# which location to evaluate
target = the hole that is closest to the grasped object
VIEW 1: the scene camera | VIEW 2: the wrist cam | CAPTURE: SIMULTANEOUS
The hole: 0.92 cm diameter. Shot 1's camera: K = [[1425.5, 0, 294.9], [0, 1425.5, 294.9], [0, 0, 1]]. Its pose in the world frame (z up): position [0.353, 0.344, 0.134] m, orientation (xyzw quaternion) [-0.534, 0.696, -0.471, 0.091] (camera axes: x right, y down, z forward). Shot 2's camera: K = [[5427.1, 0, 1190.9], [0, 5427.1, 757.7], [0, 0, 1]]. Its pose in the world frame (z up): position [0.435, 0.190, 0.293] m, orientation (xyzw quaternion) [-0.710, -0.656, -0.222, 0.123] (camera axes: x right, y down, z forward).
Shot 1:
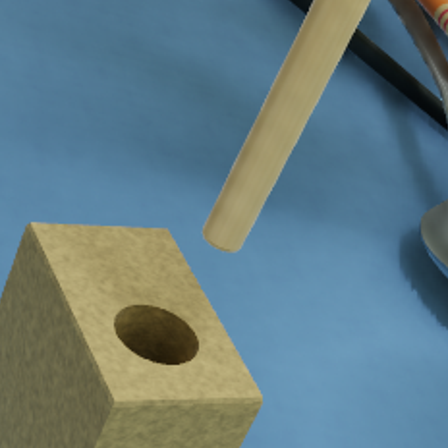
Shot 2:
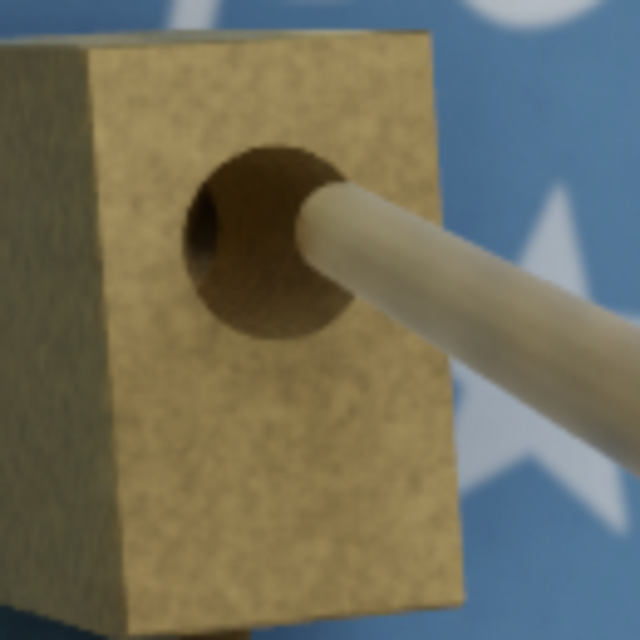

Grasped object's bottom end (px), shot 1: (219, 242)
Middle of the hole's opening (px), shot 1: (156, 334)
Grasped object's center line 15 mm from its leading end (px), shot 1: (285, 111)
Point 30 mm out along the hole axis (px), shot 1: (263, 91)
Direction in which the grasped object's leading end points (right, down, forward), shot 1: [-0.44, 0.80, 0.41]
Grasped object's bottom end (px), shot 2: (338, 228)
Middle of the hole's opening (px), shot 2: (277, 243)
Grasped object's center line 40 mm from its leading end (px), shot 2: (575, 363)
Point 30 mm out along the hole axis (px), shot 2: (511, 267)
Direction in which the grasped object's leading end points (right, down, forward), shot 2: [-0.37, -0.22, 0.90]
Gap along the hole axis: 13.2 mm
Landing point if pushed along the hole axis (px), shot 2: (243, 219)
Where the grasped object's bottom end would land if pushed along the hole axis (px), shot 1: (174, 342)
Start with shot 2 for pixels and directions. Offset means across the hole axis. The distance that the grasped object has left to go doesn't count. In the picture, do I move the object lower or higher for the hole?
Move it lower in the picture.
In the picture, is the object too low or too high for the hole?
It's too high in the picture.
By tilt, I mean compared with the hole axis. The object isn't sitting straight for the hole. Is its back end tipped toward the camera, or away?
Toward
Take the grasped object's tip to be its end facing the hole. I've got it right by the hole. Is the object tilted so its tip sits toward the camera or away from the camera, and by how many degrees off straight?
Tip away from the camera, 6°
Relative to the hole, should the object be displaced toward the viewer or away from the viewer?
Away from the viewer
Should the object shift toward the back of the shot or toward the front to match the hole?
Toward the back
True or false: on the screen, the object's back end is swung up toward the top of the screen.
False
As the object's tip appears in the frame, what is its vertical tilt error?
Tip tilted up
